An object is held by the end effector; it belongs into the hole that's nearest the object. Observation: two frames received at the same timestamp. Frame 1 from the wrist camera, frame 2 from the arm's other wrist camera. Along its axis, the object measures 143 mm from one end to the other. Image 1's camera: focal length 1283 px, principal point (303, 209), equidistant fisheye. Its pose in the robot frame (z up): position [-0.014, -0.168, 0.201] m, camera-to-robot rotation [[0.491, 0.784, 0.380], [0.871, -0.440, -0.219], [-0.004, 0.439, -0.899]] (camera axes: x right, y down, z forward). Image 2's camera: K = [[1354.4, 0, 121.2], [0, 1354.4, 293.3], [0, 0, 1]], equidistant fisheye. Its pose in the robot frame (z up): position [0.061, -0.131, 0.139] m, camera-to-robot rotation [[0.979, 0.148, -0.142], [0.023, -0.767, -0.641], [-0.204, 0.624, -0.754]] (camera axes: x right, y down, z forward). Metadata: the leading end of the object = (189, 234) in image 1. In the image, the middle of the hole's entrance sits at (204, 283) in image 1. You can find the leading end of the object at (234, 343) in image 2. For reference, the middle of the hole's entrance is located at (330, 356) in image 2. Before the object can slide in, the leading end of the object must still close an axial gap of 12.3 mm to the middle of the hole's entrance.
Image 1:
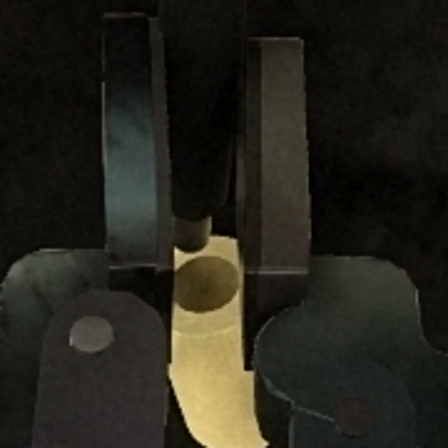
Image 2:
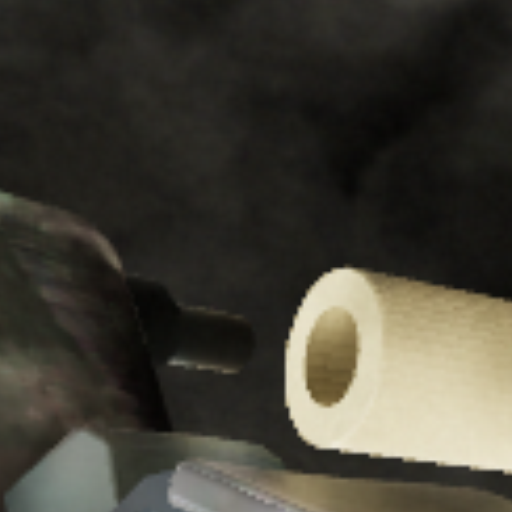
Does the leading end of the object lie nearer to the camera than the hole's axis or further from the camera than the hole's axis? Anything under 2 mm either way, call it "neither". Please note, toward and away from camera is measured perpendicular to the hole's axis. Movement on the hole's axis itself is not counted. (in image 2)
neither
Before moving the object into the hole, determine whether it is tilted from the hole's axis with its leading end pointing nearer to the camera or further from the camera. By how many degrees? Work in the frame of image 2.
Further, 17.1°
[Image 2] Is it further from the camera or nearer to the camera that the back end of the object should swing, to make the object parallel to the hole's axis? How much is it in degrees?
Further, 17.1°
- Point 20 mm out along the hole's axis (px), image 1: (179, 196)
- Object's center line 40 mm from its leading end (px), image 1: (198, 72)
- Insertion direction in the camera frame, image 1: [0.12, 0.67, 0.73]
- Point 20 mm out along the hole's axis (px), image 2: (167, 328)
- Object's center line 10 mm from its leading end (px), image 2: (163, 331)
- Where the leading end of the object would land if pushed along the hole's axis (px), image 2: (332, 360)
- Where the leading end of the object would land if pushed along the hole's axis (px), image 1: (204, 286)
